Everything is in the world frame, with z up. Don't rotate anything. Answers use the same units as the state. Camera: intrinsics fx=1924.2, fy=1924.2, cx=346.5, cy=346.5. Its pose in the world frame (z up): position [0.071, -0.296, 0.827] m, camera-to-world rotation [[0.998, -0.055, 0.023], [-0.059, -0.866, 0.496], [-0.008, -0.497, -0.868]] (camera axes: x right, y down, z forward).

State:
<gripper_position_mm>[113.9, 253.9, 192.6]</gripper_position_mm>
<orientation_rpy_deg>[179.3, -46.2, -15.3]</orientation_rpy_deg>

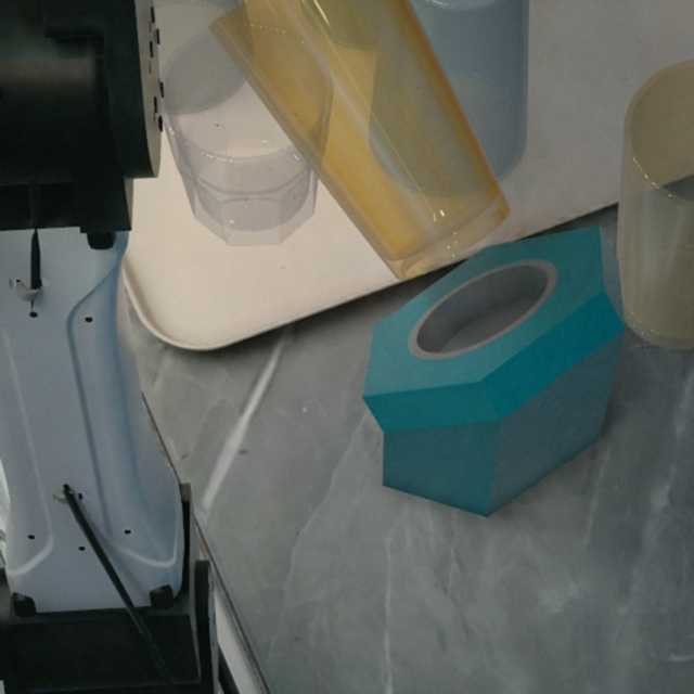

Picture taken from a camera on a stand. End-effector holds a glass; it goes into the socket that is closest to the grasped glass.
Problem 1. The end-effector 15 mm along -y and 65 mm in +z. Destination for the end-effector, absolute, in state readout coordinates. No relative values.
[113.9, 238.9, 257.6]
